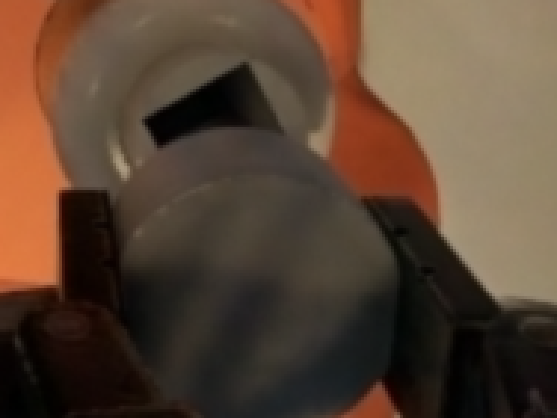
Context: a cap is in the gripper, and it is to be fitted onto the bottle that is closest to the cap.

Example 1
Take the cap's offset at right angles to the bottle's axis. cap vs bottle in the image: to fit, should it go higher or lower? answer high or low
high
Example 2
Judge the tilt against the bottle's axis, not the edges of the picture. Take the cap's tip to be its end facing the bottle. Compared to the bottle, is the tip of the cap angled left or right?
Right.
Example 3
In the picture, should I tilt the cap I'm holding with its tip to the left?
Yes
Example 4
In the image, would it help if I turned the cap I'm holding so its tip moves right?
No
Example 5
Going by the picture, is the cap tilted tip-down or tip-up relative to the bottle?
tip-up
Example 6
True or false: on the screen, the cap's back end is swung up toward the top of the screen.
False
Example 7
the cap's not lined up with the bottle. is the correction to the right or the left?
to the right
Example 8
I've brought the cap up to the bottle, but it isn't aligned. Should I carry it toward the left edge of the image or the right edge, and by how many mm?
The right edge, 6.1 mm
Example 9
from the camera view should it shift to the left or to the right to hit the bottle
to the right
